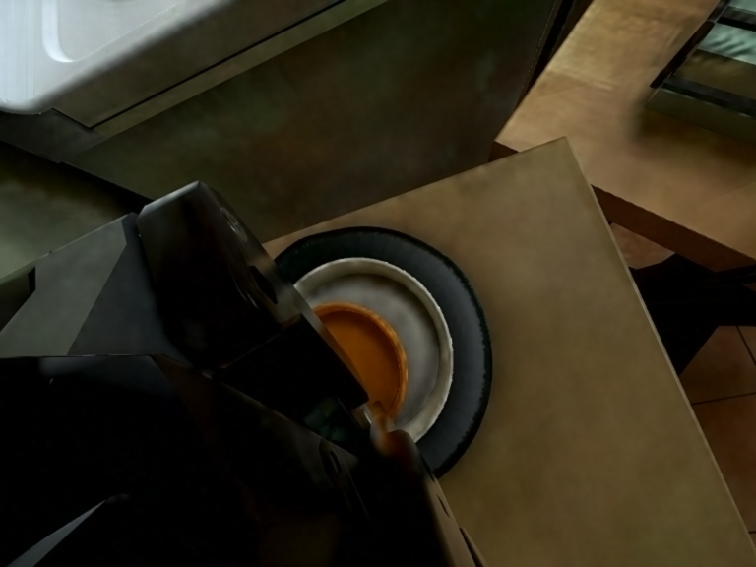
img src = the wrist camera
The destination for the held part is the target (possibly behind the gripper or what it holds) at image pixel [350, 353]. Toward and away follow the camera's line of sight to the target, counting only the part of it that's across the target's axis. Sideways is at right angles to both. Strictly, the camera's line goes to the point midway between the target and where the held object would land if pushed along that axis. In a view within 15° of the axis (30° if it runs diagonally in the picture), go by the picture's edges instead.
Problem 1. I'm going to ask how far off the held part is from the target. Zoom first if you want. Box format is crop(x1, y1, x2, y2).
crop(190, 177, 580, 567)
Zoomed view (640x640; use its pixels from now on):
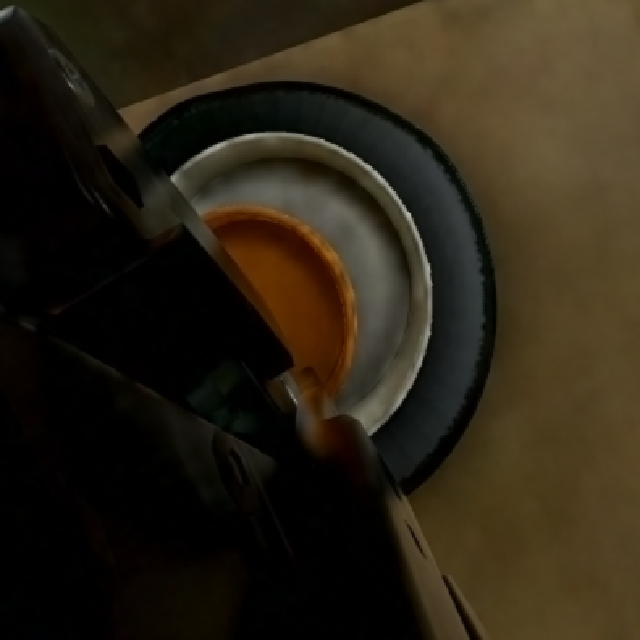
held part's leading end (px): [254, 313]
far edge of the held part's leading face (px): [169, 353]
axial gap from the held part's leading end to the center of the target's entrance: 4.6 mm
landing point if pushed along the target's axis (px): [260, 311]
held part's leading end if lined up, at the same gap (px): [259, 291]
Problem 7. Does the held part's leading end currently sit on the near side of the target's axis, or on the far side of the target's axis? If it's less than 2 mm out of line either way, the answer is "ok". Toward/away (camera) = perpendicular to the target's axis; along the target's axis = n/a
far side
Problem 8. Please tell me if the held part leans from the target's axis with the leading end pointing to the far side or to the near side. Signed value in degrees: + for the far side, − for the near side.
-1
